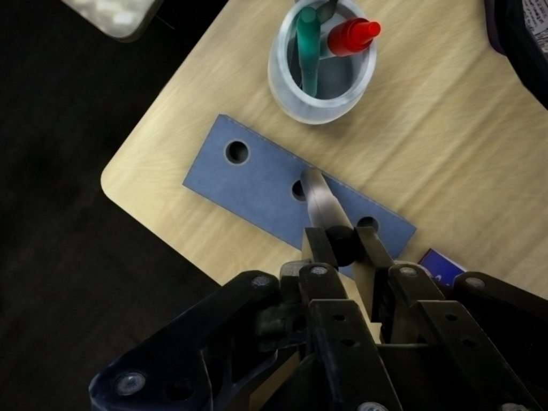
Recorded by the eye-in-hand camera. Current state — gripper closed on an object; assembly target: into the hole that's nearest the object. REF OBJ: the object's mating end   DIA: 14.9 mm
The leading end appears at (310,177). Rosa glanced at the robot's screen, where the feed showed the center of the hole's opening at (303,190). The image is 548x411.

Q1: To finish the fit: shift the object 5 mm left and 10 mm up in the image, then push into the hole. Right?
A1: No. That move goes the wrong way. Swing the object's back end 3° left and 7° up in the image, pivoting on its leading end. Shift the object 5 mm left and 10 mm down in the image. Then slide it straight in.
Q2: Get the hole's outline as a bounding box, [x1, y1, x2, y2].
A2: [291, 179, 314, 201]
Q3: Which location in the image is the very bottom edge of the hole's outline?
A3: (302,201)
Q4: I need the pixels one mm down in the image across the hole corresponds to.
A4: 1.4
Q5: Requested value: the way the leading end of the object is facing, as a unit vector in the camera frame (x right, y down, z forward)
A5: [-0.02, -0.31, 0.95]
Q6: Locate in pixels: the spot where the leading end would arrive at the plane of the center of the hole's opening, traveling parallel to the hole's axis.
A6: (310,176)
